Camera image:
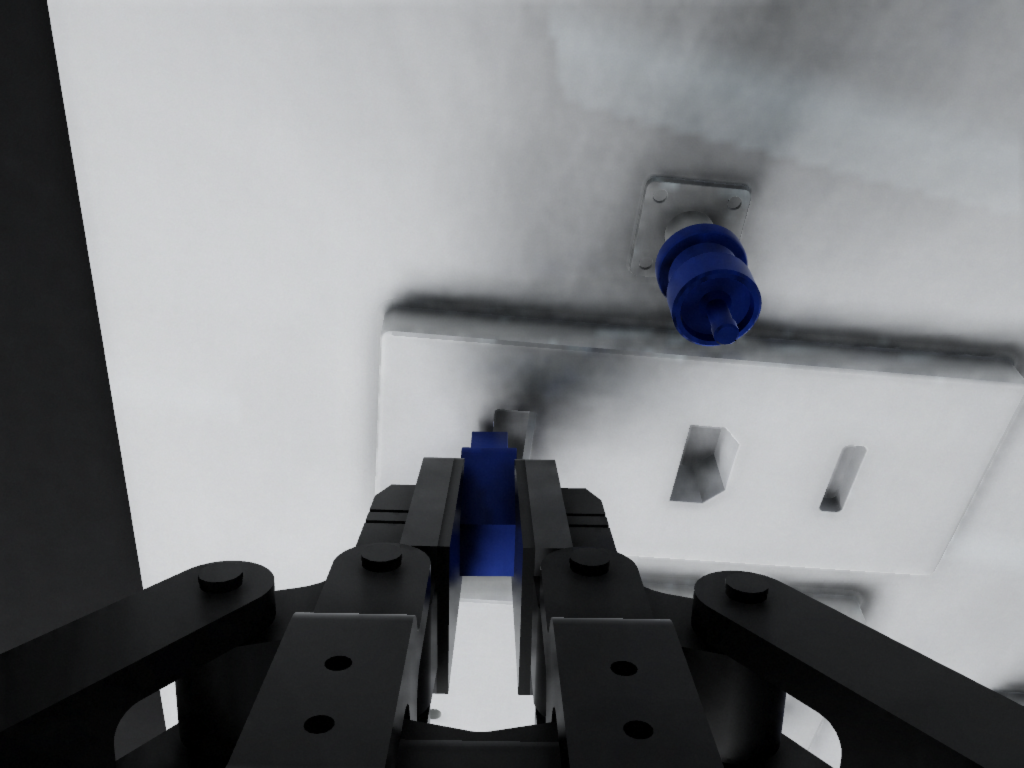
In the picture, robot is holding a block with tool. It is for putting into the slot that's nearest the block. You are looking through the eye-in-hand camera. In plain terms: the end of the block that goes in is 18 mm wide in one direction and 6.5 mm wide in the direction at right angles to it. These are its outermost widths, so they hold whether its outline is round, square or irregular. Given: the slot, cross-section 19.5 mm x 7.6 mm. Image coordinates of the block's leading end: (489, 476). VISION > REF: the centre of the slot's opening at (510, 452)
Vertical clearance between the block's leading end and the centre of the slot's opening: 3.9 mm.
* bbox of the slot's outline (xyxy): [485, 409, 536, 493]
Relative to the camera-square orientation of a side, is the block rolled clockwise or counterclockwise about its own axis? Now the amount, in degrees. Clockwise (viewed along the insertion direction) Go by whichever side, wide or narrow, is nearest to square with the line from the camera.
1° counterclockwise
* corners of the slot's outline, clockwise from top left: (495, 409), (536, 412), (524, 493), (485, 490)
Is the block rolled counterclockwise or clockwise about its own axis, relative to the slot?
counterclockwise
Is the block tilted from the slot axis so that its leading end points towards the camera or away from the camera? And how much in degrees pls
14° away
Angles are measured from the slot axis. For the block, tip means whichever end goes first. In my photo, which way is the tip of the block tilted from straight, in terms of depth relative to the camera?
Away from the camera
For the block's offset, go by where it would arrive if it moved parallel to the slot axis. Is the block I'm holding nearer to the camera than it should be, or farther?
It's farther than it should be.
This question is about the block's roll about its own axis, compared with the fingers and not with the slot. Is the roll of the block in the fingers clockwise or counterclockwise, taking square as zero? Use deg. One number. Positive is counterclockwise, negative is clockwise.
1
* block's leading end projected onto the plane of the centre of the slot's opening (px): (489, 462)
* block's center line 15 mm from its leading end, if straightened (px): (489, 533)
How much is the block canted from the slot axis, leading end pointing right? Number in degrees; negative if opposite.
0
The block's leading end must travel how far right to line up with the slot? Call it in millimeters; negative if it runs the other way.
4
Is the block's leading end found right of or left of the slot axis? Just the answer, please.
left
